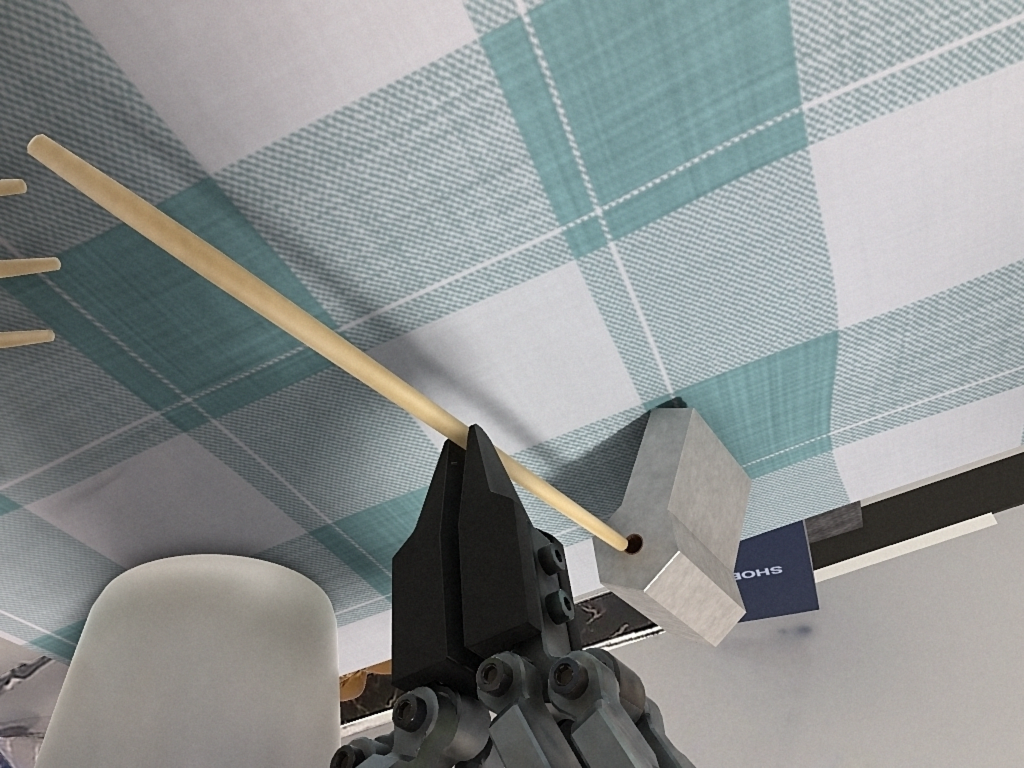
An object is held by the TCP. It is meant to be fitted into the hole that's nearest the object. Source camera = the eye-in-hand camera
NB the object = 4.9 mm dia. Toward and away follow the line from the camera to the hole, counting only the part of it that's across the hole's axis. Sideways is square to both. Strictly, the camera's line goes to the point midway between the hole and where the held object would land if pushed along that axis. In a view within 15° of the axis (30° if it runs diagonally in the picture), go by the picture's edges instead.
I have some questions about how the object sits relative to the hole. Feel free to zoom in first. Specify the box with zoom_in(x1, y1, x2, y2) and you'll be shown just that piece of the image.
zoom_in(570, 480, 670, 580)
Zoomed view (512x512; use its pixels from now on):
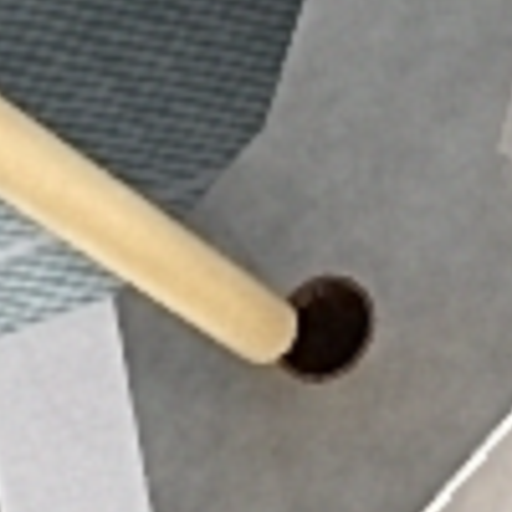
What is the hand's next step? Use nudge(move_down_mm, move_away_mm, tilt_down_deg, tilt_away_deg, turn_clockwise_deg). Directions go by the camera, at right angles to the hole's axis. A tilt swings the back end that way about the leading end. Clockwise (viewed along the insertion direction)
nudge(-2.5, -3.3, -2, 11, 0)
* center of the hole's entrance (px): (323, 328)
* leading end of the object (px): (265, 328)
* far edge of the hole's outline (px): (291, 301)
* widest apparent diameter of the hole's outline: 101 px
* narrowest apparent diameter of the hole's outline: 83 px
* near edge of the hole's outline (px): (356, 356)
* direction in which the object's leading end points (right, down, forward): [0.50, 0.44, 0.75]
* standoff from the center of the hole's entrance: 0 mm
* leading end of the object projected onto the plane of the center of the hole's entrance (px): (268, 331)
